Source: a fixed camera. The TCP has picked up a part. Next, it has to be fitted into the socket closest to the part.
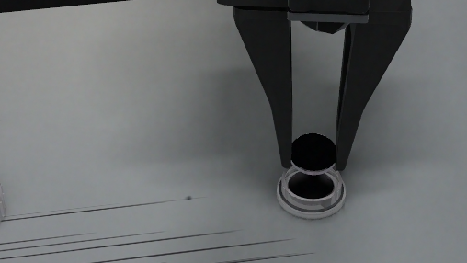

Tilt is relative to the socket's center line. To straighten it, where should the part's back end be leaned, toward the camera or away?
It should be leaned away from the camera.

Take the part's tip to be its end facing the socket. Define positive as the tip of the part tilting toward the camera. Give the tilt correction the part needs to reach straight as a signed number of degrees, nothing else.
12

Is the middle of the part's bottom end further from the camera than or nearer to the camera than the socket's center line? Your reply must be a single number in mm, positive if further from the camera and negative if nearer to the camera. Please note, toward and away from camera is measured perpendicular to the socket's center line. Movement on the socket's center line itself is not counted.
2.4

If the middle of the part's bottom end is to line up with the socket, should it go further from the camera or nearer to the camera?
Nearer

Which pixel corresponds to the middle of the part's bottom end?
[313, 156]

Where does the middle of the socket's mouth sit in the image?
[311, 179]

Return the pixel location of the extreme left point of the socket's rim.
[285, 178]

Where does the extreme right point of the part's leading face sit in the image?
[337, 157]

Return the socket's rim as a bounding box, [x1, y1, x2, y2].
[285, 161, 338, 198]

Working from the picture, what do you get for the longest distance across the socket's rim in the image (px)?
53

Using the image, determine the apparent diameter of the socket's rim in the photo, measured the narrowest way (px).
36

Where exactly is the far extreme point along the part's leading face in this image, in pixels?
[314, 137]

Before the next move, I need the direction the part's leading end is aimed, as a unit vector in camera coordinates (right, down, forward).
[0.02, 0.59, 0.81]

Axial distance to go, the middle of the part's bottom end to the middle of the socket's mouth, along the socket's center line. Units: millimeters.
11.2 mm

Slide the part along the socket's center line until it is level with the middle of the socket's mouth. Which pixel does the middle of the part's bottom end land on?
[312, 175]
